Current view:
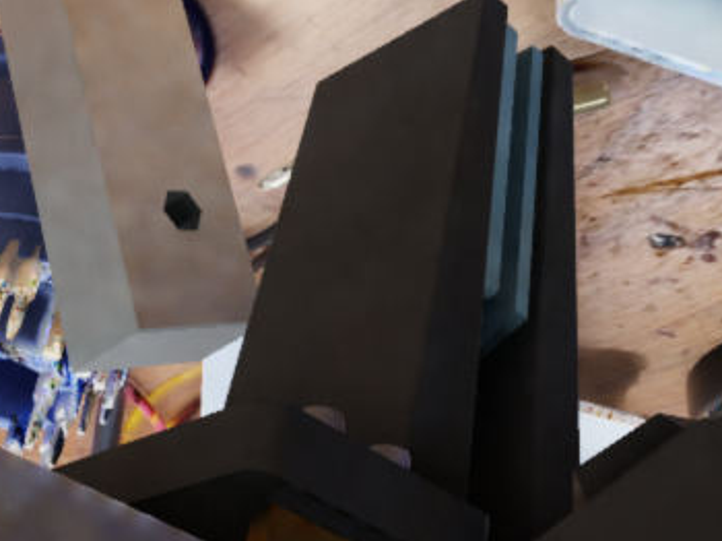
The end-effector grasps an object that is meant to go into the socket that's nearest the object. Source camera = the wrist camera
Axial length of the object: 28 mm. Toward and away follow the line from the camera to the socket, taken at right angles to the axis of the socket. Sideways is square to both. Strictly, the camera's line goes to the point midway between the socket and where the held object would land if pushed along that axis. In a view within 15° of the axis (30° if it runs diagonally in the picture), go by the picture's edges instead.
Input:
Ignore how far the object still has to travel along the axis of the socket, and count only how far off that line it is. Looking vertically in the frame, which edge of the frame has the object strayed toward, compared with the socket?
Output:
The bottom edge
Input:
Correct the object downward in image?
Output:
No
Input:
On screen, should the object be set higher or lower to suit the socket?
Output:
higher
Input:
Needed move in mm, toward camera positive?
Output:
-4.4 mm
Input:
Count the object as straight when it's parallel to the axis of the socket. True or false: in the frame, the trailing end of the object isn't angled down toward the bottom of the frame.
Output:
False
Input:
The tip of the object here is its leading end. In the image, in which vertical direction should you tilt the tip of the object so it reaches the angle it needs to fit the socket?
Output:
Down
